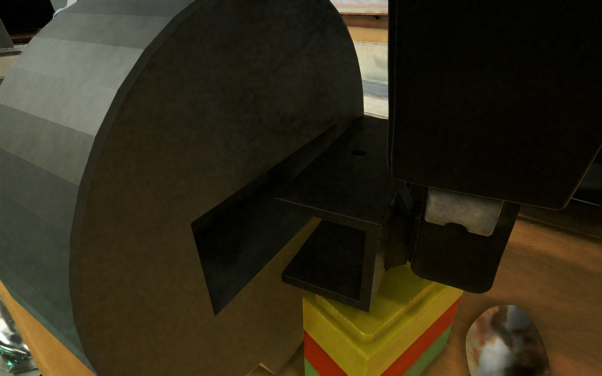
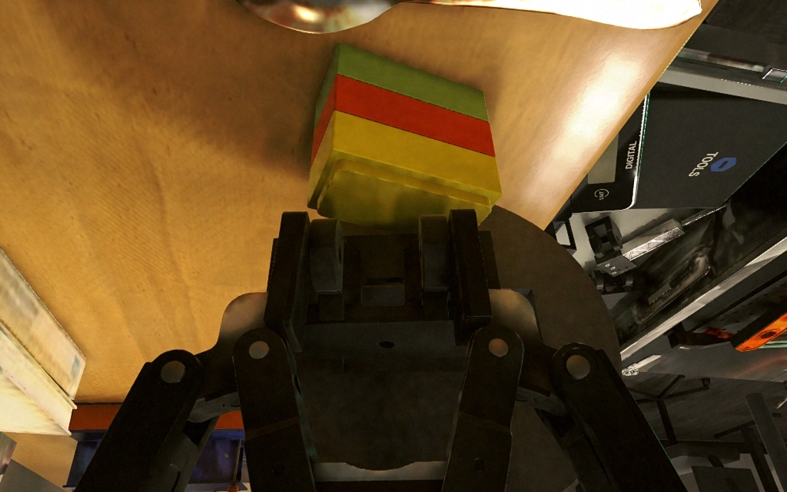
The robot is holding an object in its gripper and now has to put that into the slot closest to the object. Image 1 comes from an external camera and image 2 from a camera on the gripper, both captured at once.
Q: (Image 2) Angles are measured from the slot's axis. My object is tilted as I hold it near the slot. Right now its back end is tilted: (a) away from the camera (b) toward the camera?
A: b
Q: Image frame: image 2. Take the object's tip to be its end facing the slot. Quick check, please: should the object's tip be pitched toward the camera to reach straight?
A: Yes
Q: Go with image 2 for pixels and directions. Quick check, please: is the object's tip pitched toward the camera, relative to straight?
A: No
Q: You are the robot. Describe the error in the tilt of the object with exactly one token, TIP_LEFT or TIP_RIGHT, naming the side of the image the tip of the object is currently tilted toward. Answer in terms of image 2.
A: TIP_RIGHT
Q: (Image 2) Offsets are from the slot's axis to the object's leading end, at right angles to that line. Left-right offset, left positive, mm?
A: 22.3 mm
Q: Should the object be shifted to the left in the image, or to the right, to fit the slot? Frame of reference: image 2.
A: It should be shifted to the right.
